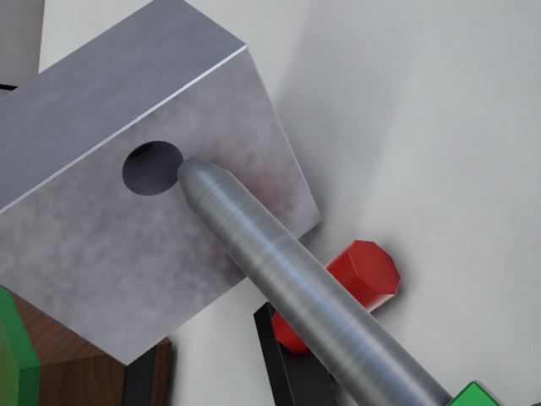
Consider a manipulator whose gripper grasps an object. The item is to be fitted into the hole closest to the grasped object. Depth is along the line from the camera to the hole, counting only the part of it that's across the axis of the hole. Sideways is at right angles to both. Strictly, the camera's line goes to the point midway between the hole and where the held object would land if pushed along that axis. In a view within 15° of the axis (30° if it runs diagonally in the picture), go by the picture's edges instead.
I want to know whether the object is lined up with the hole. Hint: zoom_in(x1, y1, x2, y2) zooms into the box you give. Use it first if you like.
zoom_in(60, 0, 360, 300)
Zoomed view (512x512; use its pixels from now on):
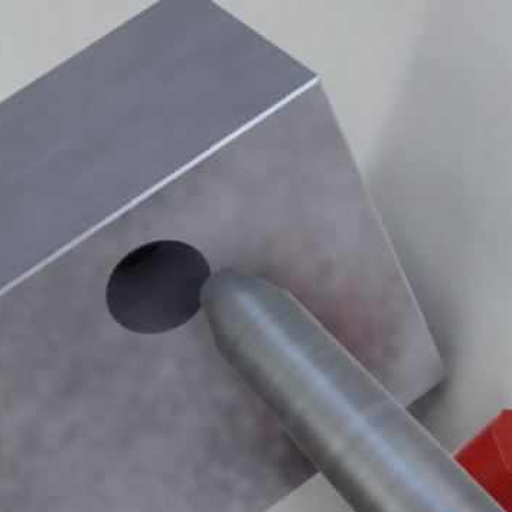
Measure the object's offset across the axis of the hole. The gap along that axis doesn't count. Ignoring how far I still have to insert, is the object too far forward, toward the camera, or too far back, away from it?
It's too far forward.
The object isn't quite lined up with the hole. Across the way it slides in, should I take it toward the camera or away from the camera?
away
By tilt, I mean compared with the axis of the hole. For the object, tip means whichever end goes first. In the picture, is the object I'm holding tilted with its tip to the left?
Yes
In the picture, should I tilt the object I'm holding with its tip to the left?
No
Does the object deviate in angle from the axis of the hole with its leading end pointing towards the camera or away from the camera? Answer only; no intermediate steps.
Towards
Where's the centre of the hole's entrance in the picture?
[160, 288]
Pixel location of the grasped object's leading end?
[220, 286]
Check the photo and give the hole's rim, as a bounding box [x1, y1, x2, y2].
[106, 240, 211, 334]
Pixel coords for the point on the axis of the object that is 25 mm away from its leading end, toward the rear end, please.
[396, 477]
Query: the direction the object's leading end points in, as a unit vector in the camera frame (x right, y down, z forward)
[-0.61, -0.61, 0.51]
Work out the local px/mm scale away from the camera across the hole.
8.1
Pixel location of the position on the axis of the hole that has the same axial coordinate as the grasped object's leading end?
[197, 344]
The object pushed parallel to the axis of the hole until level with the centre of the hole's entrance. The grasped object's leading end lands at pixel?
[180, 233]
